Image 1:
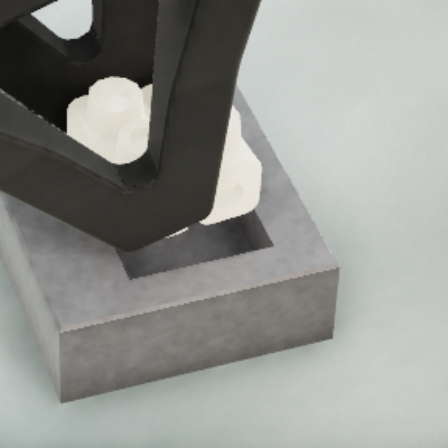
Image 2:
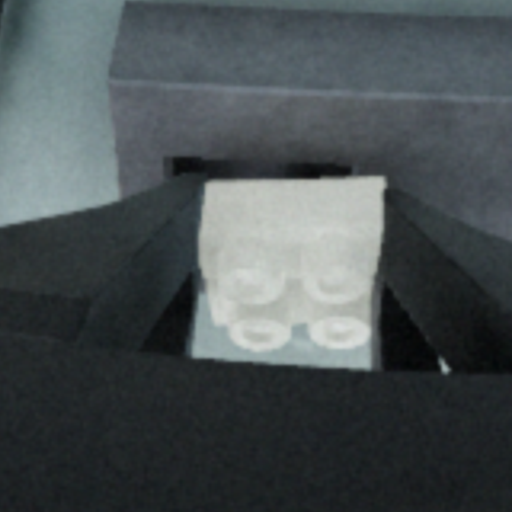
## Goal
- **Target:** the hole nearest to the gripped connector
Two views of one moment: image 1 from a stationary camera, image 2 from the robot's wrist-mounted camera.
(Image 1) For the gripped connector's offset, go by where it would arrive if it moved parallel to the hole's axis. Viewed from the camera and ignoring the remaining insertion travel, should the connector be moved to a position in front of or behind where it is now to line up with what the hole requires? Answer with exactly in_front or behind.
in_front

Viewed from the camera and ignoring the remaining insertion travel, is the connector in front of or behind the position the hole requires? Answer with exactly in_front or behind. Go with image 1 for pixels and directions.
behind

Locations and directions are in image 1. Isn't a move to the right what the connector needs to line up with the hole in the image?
Yes

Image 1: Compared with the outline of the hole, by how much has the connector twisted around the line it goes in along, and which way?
Anticlockwise, 6°.
